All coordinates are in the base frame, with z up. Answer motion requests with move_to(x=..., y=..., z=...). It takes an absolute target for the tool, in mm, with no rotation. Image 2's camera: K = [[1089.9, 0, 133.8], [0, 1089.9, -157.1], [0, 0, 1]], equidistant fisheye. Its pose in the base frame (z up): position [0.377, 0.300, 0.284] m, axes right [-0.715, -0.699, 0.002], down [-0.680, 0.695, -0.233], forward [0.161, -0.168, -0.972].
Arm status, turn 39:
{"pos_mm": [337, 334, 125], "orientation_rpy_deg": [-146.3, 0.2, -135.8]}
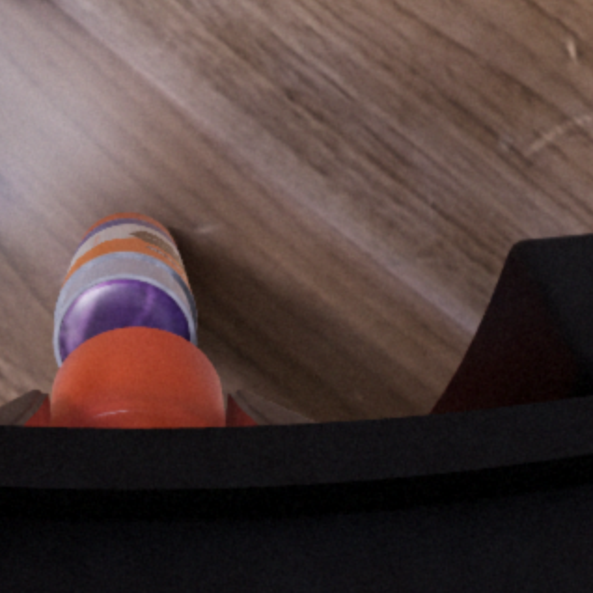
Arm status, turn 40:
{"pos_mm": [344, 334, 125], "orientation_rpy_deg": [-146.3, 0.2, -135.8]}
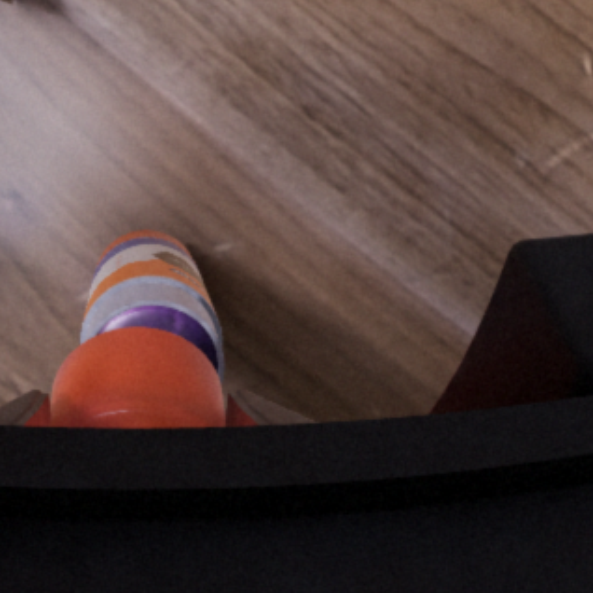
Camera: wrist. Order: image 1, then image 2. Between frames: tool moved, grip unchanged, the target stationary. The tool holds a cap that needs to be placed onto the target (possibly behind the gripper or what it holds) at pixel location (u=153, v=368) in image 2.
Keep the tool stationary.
move_to(x=344, y=334, z=125)
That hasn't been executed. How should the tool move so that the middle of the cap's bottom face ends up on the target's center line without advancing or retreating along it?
move_to(x=343, y=331, z=125)
